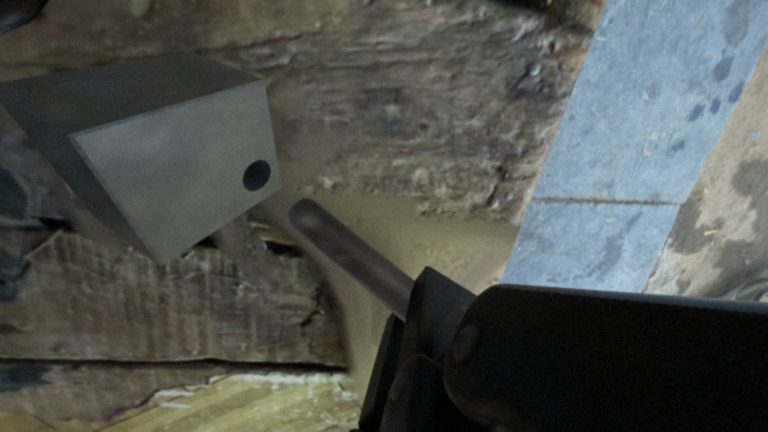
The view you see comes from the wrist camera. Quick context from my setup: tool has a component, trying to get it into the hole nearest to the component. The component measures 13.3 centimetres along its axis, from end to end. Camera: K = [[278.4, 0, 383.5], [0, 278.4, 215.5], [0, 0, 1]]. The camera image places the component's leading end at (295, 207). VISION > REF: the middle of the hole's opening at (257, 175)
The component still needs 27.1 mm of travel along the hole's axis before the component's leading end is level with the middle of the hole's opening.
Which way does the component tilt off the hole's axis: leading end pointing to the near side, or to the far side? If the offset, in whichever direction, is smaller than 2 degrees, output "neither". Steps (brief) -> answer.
Leading end at (295, 207)
30 mm back along its center line: (358, 257)
If it were straight, that would be at (365, 244)
The difference has a component of 1.9 px to the far side
At about 0.92 px/mm, that's 1.9 / 0.92 = 2.1 mm
Its tail end leans asin(2.1 / 30) = 4° that way, so its leading end points to the near side
Final answer: Near side

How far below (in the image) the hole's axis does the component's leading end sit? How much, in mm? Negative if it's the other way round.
3.9

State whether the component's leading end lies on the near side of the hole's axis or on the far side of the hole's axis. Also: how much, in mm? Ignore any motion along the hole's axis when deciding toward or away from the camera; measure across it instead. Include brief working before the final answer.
Leading end at (295, 207), hole at (257, 175)
Gap along the axis ≈ 27.1 mm
Pushed straight in, it lands at (241, 178)
Its miss has a component of 12.0 px to the near side
Scale that way ≈ 1.9 px/mm
Offset = 12.0 / 1.9 = 6.3 mm
Final answer: 6.3 mm to the near side
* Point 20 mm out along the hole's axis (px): (294, 195)
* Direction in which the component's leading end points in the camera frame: [-0.79, -0.57, 0.23]
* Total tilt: 10 degrees
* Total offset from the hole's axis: 7.4 mm
